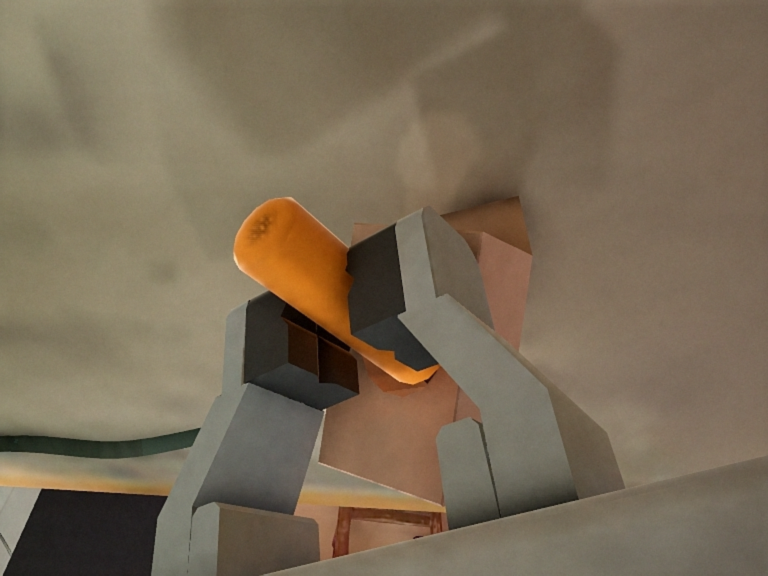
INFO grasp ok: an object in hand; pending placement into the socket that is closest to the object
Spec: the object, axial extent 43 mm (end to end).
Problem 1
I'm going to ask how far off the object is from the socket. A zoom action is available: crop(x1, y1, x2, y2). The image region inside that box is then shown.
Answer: crop(280, 210, 600, 530)
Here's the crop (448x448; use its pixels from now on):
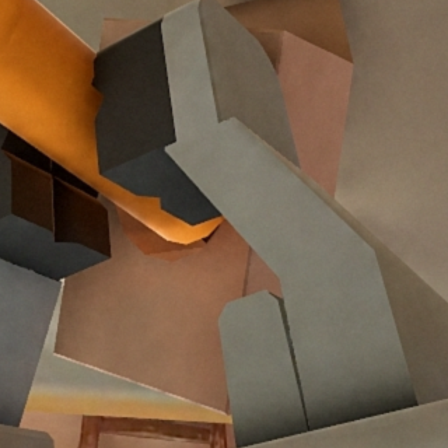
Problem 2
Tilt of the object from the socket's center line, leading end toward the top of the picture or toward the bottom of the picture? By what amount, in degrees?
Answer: 25.9 degrees down
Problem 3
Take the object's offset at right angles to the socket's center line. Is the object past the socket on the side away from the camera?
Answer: No
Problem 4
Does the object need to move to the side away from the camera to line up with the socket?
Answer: Yes
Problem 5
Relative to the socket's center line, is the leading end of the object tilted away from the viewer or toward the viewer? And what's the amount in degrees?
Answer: 9.3 degrees toward
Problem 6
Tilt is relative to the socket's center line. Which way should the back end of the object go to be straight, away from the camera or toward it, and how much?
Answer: Toward the camera, 9.3 degrees.
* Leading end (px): [198, 204]
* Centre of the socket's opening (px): [167, 197]
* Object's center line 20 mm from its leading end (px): [109, 133]
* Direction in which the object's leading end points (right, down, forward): [0.58, 0.50, 0.64]
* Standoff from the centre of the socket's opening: 2.5 mm
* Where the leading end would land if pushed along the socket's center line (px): [206, 203]
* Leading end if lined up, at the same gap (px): [159, 197]
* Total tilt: 27.4 degrees
